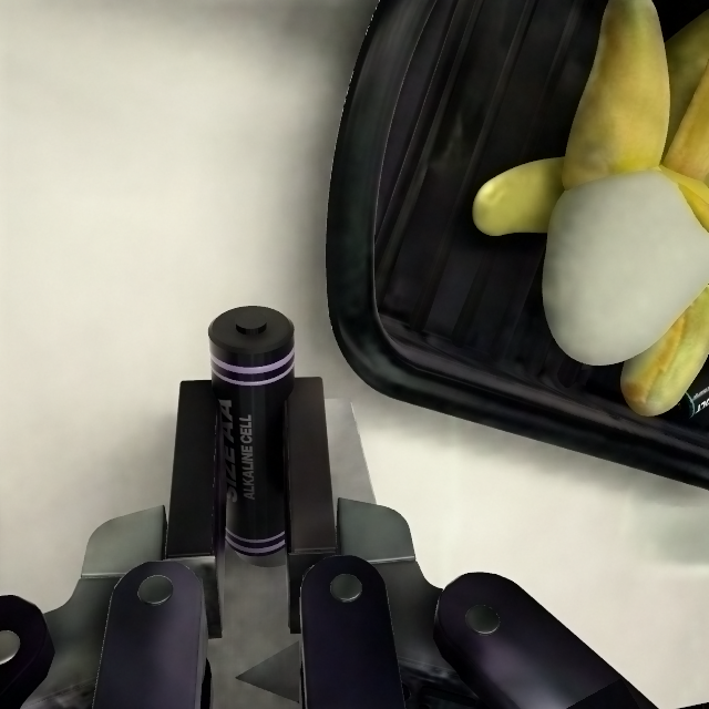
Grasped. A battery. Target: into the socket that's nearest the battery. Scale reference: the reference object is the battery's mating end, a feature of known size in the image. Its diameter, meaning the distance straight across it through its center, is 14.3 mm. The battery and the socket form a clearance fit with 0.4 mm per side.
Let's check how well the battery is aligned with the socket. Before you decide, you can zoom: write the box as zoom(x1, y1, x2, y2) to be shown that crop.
zoom(70, 290, 410, 630)
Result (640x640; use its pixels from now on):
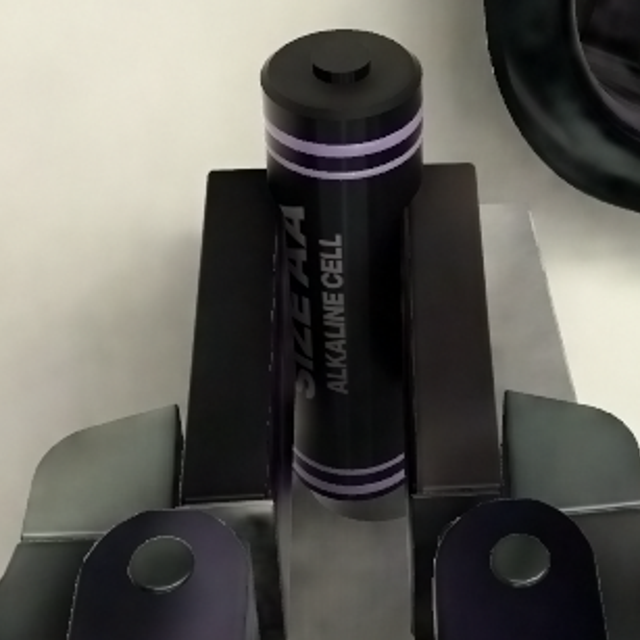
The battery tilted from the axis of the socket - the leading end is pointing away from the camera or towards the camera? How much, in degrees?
6° away
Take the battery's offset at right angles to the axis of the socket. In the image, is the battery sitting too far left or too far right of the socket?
Left
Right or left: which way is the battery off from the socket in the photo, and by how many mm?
Left, 2.2 mm
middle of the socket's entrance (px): [378, 470]
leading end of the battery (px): [356, 452]
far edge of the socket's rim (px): [376, 423]
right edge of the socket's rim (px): [448, 466]
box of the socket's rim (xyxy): [307, 423, 448, 521]
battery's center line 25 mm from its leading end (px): [349, 276]
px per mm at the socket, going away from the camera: 6.5
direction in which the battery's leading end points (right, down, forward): [-0.04, 0.81, 0.58]
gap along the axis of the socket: 2.6 mm
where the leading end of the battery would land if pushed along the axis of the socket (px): [357, 470]
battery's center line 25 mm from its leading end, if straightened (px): [350, 260]
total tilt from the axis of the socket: 6°
